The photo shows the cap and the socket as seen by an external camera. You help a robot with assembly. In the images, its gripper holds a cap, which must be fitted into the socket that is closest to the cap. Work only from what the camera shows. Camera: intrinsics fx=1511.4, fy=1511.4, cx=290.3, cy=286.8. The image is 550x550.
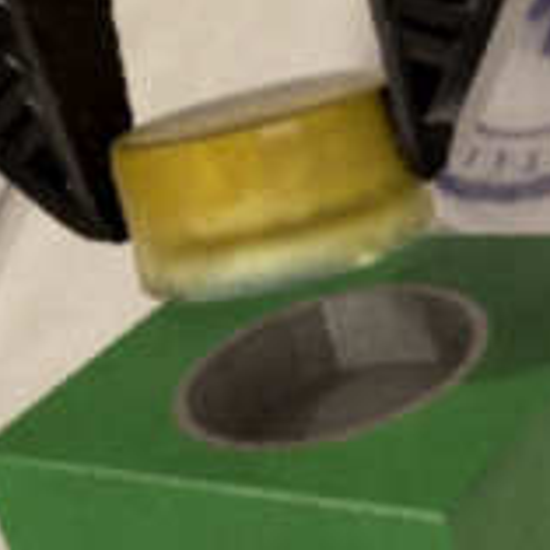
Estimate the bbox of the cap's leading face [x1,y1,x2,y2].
[141, 202, 440, 303]
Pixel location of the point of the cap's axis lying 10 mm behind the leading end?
(263, 145)
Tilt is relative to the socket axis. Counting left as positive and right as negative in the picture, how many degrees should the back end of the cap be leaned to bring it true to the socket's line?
3°
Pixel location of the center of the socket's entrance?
(328, 361)
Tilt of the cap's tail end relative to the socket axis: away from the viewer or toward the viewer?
Away
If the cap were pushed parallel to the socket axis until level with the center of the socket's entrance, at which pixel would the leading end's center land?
(327, 369)
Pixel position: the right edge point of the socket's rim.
(472, 317)
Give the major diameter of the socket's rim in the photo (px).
301 px
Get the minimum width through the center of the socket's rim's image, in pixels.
130 px
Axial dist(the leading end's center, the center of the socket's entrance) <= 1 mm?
No
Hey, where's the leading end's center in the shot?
(290, 249)
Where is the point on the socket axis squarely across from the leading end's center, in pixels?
(292, 242)
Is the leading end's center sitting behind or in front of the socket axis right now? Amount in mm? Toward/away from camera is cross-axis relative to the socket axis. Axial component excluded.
In front, 1.7 mm
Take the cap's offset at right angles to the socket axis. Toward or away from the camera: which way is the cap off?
Toward the camera
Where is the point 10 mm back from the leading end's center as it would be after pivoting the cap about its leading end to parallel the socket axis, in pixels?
(259, 150)
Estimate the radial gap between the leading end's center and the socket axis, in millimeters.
1.7 mm
